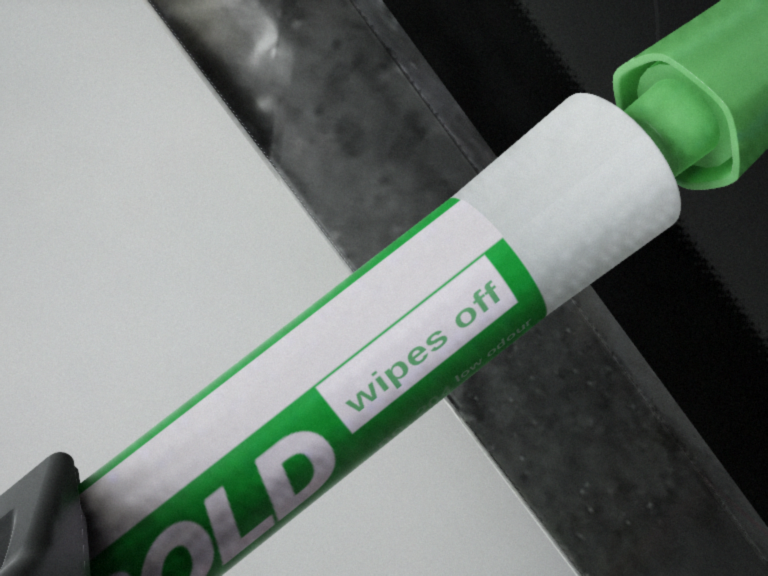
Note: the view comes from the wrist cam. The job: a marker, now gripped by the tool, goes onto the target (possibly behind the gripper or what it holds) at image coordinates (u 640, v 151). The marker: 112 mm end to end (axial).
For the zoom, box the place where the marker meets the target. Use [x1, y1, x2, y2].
[328, 0, 768, 440]
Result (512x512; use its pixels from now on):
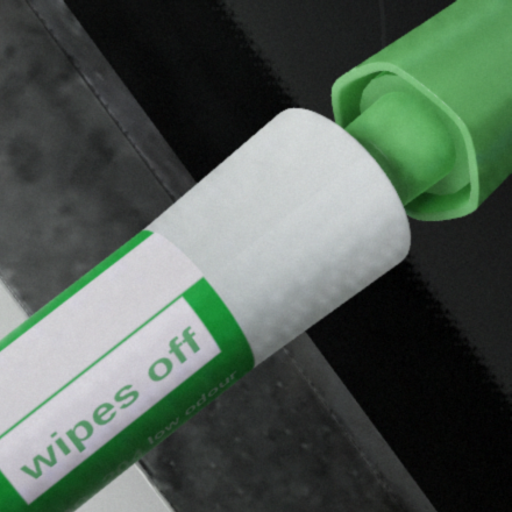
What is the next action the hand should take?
Swing the marker's rear end 5 degrees toward the viewer, pivoting on its leading end. Then slide it straight on.
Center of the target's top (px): [363, 175]
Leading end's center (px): [340, 187]
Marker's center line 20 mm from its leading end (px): [184, 308]
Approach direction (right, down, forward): [0.78, -0.60, 0.18]
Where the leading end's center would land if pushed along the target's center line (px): [357, 173]
